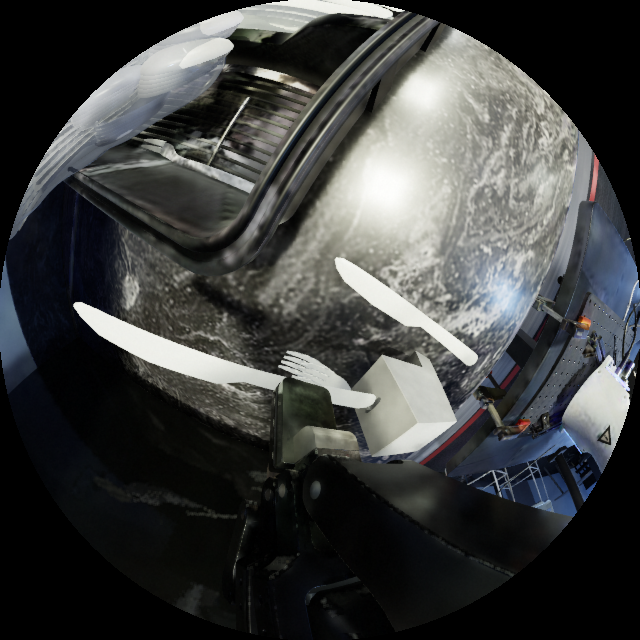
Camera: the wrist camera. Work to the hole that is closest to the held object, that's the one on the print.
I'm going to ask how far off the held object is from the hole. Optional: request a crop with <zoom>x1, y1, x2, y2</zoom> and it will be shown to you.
<zoom>310, 360, 410, 460</zoom>
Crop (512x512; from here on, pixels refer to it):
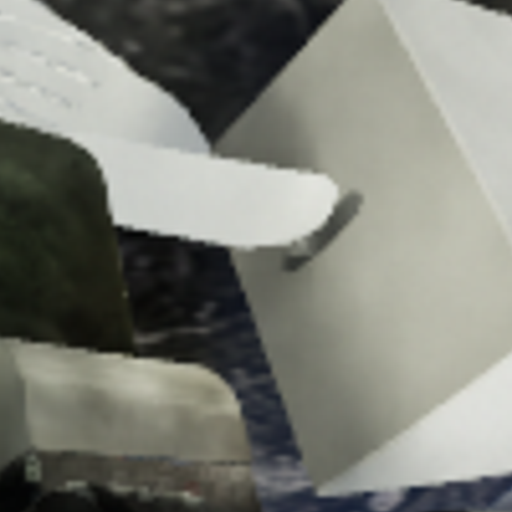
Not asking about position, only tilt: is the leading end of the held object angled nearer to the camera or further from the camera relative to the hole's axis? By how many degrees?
Further, 1 deg
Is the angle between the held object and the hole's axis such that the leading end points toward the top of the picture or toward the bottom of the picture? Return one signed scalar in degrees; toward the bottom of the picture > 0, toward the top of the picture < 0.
0
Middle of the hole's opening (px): (321, 235)
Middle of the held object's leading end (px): (320, 218)
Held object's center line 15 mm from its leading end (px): (212, 203)
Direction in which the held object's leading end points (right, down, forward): [0.84, 0.32, 0.43]
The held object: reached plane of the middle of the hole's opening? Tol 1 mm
No
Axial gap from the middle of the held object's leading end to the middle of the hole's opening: 2.8 mm
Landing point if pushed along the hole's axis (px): (338, 220)
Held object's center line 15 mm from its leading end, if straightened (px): (210, 204)
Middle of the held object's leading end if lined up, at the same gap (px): (303, 233)
